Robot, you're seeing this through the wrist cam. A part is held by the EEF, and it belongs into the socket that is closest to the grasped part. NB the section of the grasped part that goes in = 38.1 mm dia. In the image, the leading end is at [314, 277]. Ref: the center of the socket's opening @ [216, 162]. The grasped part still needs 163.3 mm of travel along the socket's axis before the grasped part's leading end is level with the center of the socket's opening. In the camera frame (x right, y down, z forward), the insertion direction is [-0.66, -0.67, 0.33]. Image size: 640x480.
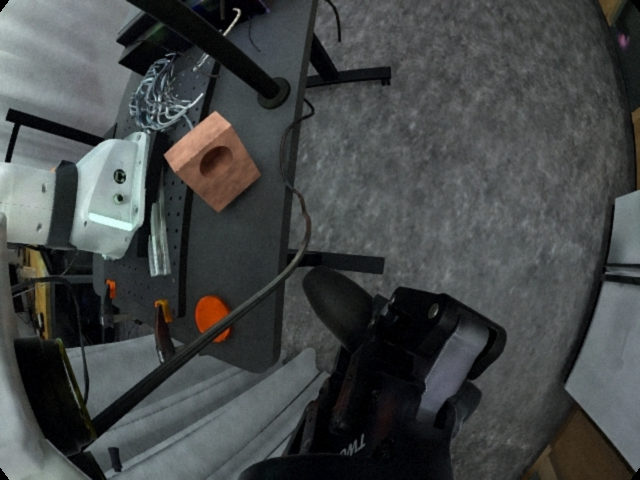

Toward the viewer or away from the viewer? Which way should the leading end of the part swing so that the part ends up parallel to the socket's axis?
Toward
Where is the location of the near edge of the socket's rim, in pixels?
[207, 151]
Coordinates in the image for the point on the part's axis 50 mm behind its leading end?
[356, 319]
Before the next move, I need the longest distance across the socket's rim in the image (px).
38 px
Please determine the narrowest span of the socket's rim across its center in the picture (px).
27 px
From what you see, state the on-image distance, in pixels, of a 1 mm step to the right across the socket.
0.9
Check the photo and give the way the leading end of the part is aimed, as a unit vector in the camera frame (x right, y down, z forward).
[-0.60, -0.53, 0.60]
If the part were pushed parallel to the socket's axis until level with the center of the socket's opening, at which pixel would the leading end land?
[214, 164]
